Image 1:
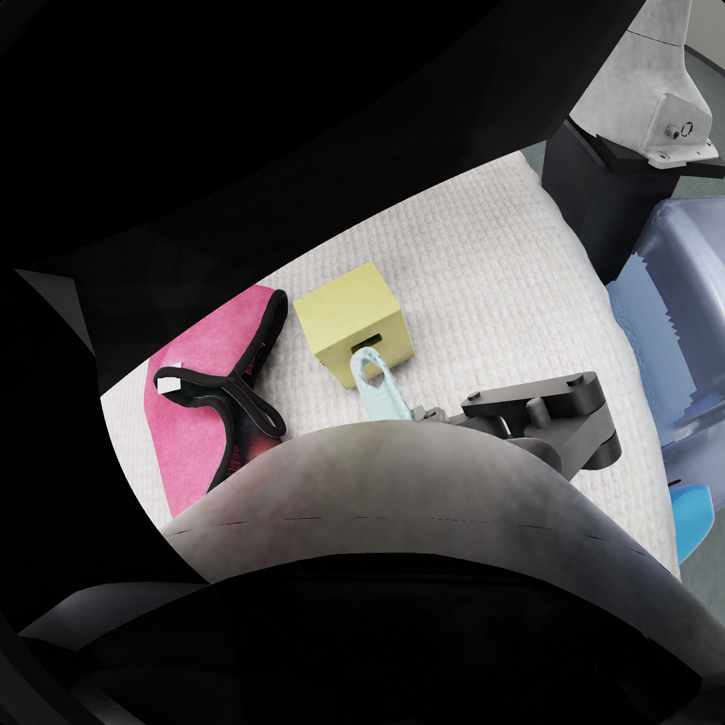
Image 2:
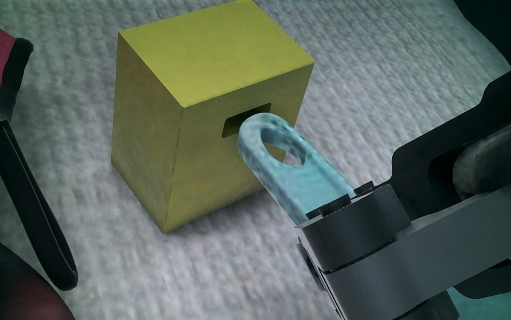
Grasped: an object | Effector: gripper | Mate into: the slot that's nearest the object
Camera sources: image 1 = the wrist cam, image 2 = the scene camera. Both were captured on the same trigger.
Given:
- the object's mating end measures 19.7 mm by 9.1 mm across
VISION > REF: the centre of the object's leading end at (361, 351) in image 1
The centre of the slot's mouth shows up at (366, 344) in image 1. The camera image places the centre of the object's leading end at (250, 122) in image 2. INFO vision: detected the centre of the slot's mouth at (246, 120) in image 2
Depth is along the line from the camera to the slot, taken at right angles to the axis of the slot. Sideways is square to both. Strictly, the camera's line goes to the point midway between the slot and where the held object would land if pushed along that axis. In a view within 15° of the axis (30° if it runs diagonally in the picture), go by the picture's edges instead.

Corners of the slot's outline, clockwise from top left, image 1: (348, 348), (379, 332), (383, 339), (353, 355)
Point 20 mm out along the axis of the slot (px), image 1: (379, 371)
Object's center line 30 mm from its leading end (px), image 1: (382, 395)
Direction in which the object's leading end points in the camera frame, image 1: [-0.37, -0.81, 0.46]
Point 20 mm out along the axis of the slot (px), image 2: (280, 157)
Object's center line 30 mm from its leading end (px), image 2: (304, 182)
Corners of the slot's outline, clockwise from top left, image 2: (225, 118), (272, 101), (266, 121), (220, 139)
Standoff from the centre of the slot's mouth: 6.3 mm
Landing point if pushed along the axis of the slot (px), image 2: (240, 111)
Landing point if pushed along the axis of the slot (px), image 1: (357, 343)
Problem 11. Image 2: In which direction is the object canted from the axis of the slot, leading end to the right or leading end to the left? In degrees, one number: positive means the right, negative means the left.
0
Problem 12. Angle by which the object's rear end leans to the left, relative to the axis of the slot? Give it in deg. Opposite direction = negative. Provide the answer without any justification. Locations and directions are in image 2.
0
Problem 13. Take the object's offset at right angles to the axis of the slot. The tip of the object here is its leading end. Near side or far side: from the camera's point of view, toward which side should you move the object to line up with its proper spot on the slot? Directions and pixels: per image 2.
Far side
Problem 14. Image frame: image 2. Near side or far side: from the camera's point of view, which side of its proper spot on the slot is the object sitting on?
Near side
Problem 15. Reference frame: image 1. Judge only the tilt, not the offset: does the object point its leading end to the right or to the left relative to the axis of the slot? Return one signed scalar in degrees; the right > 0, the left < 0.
1
